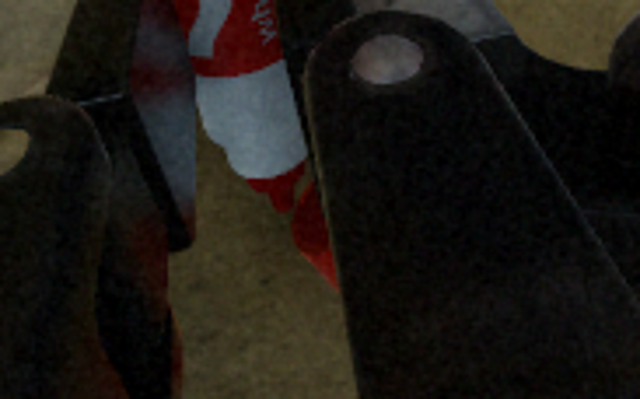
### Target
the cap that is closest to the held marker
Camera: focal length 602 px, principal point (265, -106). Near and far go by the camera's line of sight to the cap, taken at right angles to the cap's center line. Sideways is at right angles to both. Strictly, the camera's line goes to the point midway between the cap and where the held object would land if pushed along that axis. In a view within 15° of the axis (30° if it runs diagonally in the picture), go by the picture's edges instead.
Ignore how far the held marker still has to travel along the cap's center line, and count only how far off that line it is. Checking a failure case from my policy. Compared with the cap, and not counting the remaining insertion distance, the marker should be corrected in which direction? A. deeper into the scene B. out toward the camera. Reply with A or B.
A

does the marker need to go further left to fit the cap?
no

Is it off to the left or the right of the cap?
left

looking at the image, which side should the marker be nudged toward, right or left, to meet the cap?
right

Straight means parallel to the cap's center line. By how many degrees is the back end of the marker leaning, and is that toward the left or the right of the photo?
24°, toward the right.

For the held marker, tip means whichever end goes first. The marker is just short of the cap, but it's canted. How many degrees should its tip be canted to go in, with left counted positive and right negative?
-24°
